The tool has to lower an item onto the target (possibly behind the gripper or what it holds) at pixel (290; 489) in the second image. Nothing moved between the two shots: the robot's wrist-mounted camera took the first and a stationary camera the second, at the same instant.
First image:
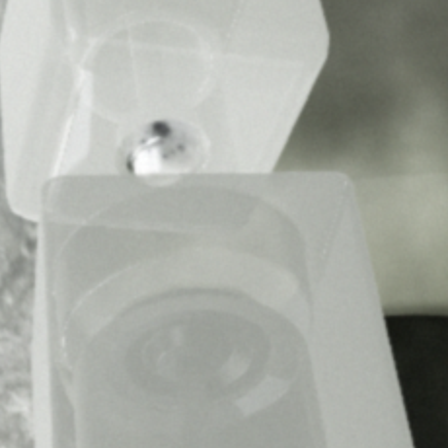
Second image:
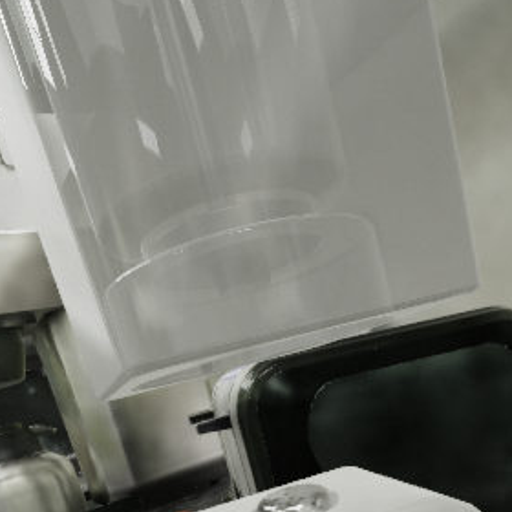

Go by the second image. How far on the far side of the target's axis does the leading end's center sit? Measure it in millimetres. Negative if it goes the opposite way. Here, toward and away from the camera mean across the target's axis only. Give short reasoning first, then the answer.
The second image: leading end at (264, 355), target at (290, 489)
The first image: leading end at (177, 275), target at (163, 167)
Let g be the gap along the axis, d the offset away from the second image's camera, and s the offset to the right in the second image
s ≈ 1.1 mm
In the second image it looks 21.1 mm out along the axis: 0.97 g + 0.25 d = 21.1
In the first image it looks 17.6 mm out along the axis: 0.72 g - 0.56 d + 0.41 s = 17.6
Solving: g = 22.3 mm, d = -2.0 mm
Final answer: -2.0

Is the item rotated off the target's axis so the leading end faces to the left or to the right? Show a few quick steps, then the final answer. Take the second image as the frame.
Leading end at (264, 355)
30 mm back along its center line: (205, 143)
If it were straight, that would be at (211, 140)
The difference has a component of 7.3 px to the left
At about 7.13 px/mm, that's 7.3 / 7.13 = 1.0 mm
Its tail end leans asin(1.0 / 30) = 2° that way, so its leading end points to the right
Final answer: Right

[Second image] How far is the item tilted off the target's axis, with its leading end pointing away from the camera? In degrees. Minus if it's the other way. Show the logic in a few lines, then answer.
If it were straight, the item would be seen about 92° from end-on
It's seen about 93° from end-on
Its tail end leans 93 - 92 = 1° further from the camera, so its leading end points nearer to the camera
Final answer: -1
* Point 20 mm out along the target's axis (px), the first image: (177, 255)
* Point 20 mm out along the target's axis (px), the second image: (261, 371)
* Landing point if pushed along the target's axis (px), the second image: (297, 491)
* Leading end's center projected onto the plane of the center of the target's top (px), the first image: (163, 177)

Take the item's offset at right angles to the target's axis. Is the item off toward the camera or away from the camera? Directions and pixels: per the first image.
away from the camera

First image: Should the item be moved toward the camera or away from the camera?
toward the camera
